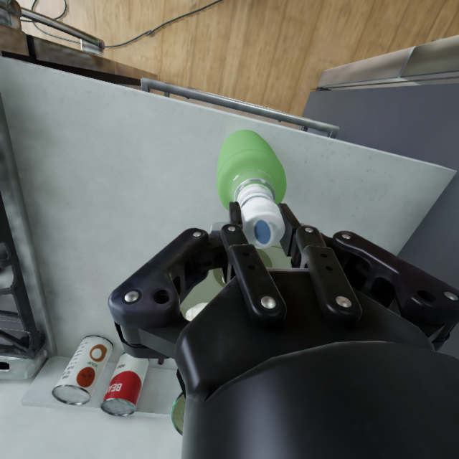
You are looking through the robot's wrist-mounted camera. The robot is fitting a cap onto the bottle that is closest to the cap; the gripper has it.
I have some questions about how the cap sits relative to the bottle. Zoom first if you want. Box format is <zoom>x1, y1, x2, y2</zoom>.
<zoom>210, 170, 310, 270</zoom>
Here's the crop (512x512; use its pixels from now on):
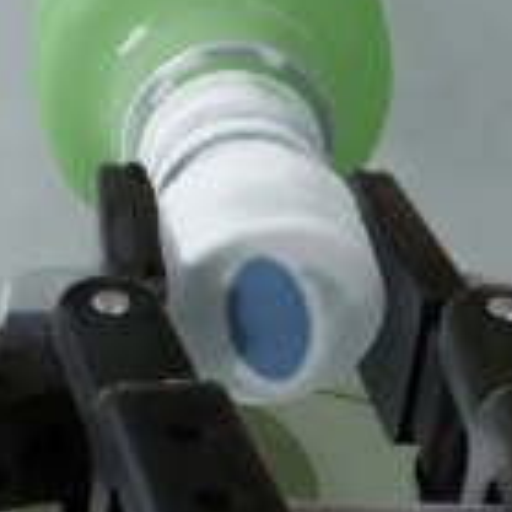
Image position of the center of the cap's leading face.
x=250, y=243
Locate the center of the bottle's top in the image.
x=243, y=212
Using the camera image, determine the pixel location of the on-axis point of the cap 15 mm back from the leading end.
x=267, y=312
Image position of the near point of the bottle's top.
x=221, y=130
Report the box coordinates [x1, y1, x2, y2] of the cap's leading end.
[140, 148, 359, 328]
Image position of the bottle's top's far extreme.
x=263, y=288
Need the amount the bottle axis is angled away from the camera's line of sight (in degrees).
26°
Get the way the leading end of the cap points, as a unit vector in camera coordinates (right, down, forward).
[-0.04, -0.62, 0.78]
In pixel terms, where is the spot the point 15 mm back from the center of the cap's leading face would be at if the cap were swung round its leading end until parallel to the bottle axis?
x=264, y=297
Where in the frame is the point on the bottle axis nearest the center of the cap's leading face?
x=251, y=242
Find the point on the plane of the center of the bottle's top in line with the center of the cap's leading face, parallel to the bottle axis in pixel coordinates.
x=242, y=213
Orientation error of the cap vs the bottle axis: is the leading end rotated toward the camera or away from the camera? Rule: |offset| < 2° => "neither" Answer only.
toward
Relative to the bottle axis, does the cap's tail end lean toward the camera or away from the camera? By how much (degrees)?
away, 9°
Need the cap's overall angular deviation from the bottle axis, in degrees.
9°
